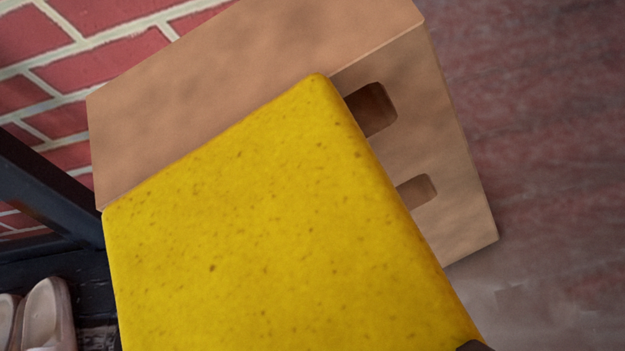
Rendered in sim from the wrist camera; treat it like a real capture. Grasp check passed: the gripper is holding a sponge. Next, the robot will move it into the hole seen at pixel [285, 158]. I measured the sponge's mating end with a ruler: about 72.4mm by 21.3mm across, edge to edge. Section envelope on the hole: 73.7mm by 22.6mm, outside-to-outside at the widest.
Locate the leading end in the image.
(223, 154)
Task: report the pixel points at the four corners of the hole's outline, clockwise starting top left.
(165, 198), (379, 77), (400, 119), (207, 226)
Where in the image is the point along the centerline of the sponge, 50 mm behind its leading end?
(281, 313)
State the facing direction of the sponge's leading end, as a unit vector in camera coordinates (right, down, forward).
[-0.36, -0.73, 0.58]
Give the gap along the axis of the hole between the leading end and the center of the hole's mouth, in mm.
5 mm
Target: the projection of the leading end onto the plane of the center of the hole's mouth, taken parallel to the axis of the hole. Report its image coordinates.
(219, 142)
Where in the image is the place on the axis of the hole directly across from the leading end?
(290, 170)
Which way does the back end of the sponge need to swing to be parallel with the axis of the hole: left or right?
left
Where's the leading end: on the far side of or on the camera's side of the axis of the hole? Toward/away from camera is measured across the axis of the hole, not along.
camera's side
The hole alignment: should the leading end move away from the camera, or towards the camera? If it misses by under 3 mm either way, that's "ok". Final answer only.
away
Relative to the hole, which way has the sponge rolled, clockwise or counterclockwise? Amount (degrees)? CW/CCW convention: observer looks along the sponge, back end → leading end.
counterclockwise, 1 degree
